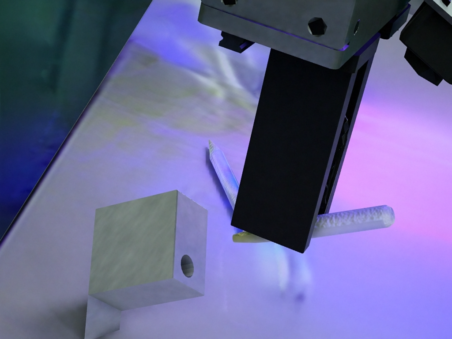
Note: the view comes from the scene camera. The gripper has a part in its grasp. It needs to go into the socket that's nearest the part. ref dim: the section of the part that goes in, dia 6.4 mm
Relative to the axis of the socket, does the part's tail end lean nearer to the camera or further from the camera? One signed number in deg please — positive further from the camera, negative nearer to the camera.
2
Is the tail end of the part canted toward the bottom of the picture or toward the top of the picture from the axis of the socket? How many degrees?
3° down
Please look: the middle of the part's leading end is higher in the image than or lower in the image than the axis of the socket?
higher
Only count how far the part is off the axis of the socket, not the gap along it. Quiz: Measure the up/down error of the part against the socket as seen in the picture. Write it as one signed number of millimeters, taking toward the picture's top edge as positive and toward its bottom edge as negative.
+7 mm
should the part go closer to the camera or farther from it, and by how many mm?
farther from the camera, 3 mm
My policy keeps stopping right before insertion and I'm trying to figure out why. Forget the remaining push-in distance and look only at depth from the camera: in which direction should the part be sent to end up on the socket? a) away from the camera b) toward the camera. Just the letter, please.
a
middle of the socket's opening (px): (187, 266)
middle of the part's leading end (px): (233, 238)
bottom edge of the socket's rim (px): (189, 277)
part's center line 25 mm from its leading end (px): (293, 230)
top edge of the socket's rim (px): (185, 254)
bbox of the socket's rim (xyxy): [180, 254, 193, 277]
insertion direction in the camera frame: [-0.85, 0.21, 0.49]
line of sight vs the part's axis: 63°
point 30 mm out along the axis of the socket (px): (253, 252)
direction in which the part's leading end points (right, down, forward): [-0.88, 0.15, 0.46]
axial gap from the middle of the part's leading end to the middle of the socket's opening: 24 mm
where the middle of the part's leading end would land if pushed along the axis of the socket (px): (180, 249)
